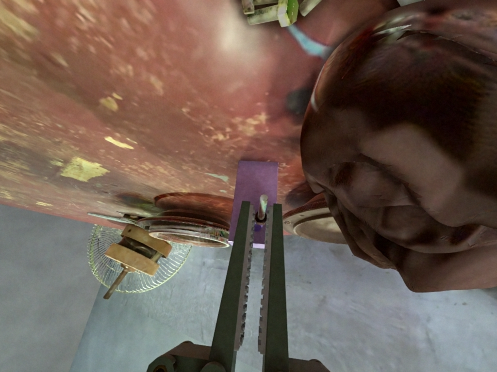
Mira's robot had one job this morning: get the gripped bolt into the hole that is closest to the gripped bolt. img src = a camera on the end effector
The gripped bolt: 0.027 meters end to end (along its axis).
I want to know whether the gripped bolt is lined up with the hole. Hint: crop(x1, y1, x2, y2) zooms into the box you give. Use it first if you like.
crop(210, 160, 310, 260)
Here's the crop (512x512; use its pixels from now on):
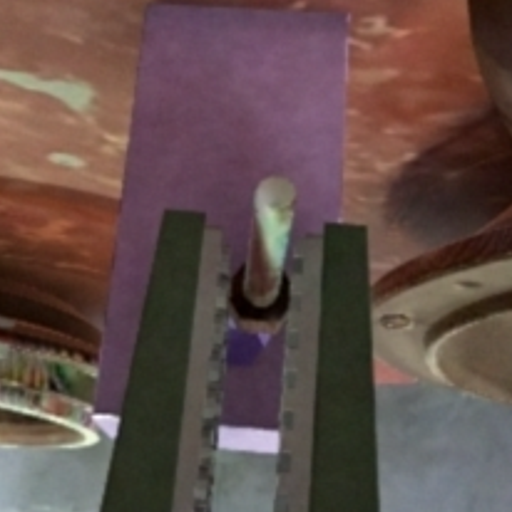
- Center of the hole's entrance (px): (235, 334)
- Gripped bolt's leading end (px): (258, 304)
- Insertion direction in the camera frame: [0.06, 0.41, 0.91]
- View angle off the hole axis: 13.2°
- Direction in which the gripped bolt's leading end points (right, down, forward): [0.01, 0.57, 0.82]
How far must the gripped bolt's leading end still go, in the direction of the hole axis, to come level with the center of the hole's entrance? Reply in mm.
Unclear when looking along the axis: probably 23 to 39 mm. A side view would settle it.
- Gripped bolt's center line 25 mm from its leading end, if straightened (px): (257, 241)
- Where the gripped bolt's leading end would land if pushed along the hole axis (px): (259, 349)
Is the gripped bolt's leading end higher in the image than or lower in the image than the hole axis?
Lower
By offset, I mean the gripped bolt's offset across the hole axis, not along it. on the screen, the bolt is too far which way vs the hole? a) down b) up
a
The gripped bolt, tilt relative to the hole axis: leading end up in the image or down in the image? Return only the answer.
Down
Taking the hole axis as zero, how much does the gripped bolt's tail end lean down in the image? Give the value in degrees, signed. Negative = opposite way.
-10.5
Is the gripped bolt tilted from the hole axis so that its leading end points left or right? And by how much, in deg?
Left, 2.6°
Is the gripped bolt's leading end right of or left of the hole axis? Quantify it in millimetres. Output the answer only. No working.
Right, 4 mm
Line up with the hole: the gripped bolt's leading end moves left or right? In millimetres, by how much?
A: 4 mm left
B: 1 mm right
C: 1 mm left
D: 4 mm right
A
